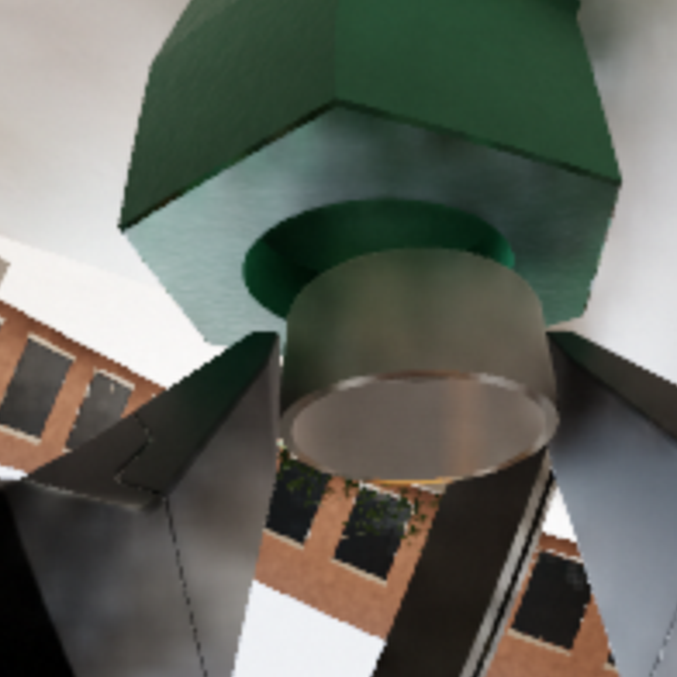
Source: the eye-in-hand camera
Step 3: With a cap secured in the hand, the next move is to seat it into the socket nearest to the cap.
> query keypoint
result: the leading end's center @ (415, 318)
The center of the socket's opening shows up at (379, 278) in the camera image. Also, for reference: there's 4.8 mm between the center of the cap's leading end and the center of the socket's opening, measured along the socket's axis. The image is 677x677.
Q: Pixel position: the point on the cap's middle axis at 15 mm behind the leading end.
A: (418, 408)

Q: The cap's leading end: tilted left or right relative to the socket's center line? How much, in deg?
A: Right, 1°

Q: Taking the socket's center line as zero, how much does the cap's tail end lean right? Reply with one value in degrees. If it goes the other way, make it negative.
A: -1

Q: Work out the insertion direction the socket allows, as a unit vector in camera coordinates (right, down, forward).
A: [-0.03, -0.89, 0.45]

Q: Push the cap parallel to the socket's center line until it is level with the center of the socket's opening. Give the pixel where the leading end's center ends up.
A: (413, 290)

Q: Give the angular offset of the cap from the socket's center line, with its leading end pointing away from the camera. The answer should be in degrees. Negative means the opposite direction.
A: 6

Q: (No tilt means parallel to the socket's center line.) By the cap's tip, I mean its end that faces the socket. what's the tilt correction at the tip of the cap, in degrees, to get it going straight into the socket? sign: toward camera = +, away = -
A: +6°

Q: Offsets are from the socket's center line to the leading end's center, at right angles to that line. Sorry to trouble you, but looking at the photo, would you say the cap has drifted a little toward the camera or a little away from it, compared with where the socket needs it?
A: away

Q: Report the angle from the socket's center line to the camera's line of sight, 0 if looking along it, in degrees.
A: 61°

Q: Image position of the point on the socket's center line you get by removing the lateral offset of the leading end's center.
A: (380, 307)

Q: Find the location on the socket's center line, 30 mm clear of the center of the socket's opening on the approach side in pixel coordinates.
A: (385, 478)
